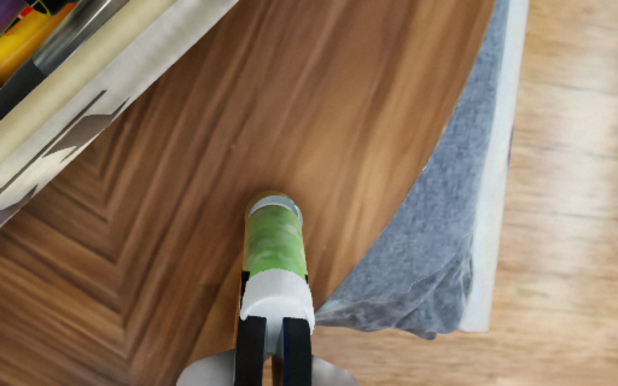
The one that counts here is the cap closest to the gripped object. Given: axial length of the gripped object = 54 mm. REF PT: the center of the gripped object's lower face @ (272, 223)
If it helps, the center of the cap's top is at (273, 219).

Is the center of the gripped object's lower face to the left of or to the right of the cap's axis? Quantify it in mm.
Left, 1 mm

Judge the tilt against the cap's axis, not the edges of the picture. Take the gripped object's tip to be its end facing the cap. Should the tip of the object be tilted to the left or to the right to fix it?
The tip should be tilted to the left.

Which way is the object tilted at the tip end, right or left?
Right

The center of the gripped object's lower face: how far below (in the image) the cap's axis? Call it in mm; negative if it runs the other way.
1

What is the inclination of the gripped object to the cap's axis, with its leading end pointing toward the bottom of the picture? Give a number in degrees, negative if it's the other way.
-17

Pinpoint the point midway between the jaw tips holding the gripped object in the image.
(272, 297)

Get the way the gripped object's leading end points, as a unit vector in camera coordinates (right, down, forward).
[-0.06, -0.42, 0.90]

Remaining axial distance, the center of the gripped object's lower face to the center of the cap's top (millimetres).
Unclear when looking along the axis: roughly 0 to 12 mm. A side view would settle it.

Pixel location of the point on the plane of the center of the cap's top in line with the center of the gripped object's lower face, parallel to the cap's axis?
(271, 221)

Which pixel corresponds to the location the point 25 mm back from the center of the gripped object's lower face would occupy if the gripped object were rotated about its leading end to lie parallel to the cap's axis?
(283, 239)
